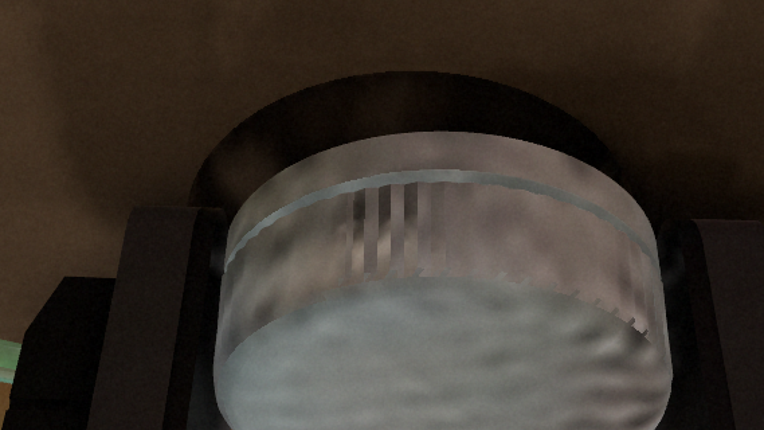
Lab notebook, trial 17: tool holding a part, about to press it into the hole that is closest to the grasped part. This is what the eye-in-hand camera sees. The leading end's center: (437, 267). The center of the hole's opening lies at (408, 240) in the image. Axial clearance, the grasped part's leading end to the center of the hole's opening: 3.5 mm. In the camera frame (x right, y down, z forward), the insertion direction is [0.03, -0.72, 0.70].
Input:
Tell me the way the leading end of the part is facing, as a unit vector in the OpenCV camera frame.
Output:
[0.04, -0.79, 0.62]
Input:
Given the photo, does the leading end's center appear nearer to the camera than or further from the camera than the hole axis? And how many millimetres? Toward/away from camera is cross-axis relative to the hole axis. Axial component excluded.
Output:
nearer, 1 mm
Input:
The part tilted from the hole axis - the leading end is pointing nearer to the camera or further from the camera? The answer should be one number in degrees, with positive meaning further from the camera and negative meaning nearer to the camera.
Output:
-6
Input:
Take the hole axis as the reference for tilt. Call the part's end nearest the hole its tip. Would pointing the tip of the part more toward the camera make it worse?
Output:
Yes
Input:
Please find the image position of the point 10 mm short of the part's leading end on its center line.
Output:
(438, 373)
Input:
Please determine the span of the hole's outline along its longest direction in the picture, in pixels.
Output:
450 px
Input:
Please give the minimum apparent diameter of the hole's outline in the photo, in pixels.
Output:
299 px
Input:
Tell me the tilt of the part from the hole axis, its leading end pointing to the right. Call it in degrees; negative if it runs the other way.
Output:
+1
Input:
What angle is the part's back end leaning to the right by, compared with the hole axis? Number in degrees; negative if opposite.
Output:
-1
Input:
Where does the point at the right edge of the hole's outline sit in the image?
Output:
(634, 237)
